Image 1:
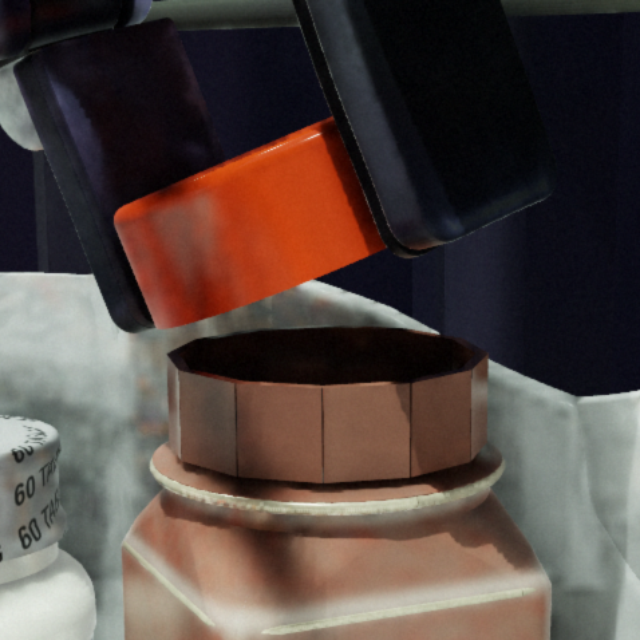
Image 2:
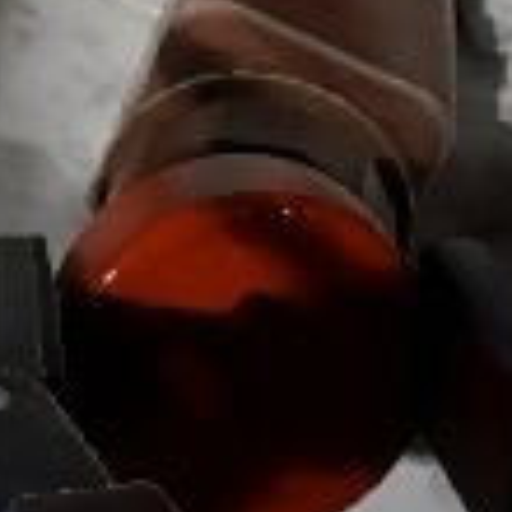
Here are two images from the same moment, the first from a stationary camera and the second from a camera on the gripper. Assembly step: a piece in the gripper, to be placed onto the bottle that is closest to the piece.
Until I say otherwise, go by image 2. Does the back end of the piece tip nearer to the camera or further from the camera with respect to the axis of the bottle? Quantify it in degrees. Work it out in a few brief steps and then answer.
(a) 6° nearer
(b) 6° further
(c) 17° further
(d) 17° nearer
Leading end at (229, 331)
10 mm back along its center line: (243, 365)
If it were straight, that would be at (216, 384)
The difference has a component of 19.7 px nearer to the camera
At about 6.87 px/mm, that's 19.7 / 6.87 = 2.9 mm
Its back end leans asin(2.9 / 10) = 17° that way, so its leading end points further from the camera
=> d
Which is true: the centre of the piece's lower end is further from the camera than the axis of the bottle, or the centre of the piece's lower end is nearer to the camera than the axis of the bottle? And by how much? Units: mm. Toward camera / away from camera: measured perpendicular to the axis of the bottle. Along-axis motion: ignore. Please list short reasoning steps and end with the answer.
Image 2: leading end at (229, 331), bottle at (241, 273)
Image 1: leading end at (329, 255), bottle at (327, 351)
Let g be the gap along the axis, d the offset away from image 2's camera, and s the offset to the right in image 2
s ≈ 0.1 mm
In image 2 it looks 7.0 mm out along the axis: 0.58 g + 0.81 d = 7.0
In image 1 it looks 11.2 mm out along the axis: 0.98 g + 0.11 d + 0.14 s = 11.2
Solving: g = 11.4 mm, d = 0.5 mm
=> 0.5 mm further
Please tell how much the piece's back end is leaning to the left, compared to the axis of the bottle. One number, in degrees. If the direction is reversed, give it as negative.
-15
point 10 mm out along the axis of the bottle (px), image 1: (326, 267)
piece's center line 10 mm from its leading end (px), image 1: (296, 176)
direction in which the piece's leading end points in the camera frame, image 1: [0.39, 0.90, 0.19]
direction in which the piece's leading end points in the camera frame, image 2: [0.00, -0.35, 0.94]
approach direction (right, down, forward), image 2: [0.28, -0.56, 0.78]
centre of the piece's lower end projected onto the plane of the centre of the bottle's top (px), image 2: (241, 276)
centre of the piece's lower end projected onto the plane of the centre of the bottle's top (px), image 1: (330, 351)
